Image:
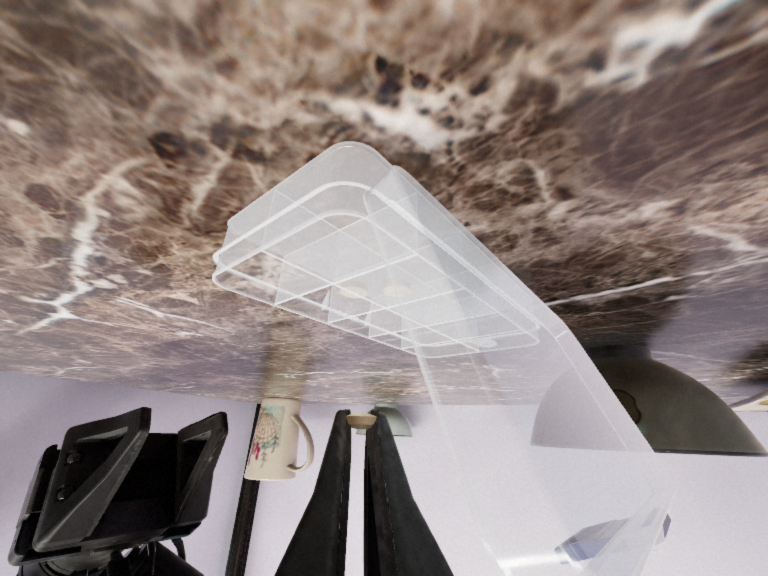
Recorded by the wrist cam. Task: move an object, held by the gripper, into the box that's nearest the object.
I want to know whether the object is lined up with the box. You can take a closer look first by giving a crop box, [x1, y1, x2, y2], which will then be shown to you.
[280, 290, 450, 460]
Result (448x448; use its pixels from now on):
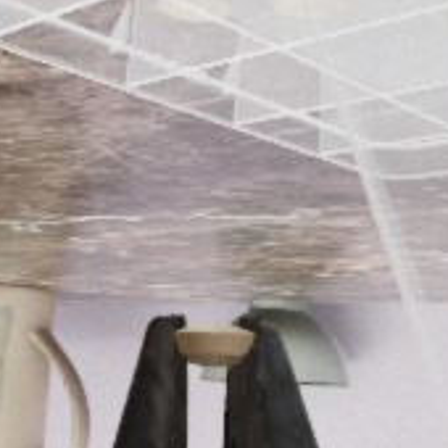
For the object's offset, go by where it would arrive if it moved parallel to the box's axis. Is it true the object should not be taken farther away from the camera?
Yes
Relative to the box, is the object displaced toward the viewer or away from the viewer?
Away from the viewer
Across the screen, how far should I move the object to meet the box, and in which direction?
3.7 mm to the right
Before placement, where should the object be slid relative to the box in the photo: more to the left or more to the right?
It should be slid more to the right.
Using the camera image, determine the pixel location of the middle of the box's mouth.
(253, 91)
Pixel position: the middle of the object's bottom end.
(214, 322)
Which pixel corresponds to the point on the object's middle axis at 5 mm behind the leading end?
(213, 361)
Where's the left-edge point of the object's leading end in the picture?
(172, 321)
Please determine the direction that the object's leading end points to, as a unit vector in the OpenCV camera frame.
[0.02, -0.92, 0.40]
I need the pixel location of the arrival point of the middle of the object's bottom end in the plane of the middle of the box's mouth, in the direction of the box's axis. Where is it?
(229, 95)
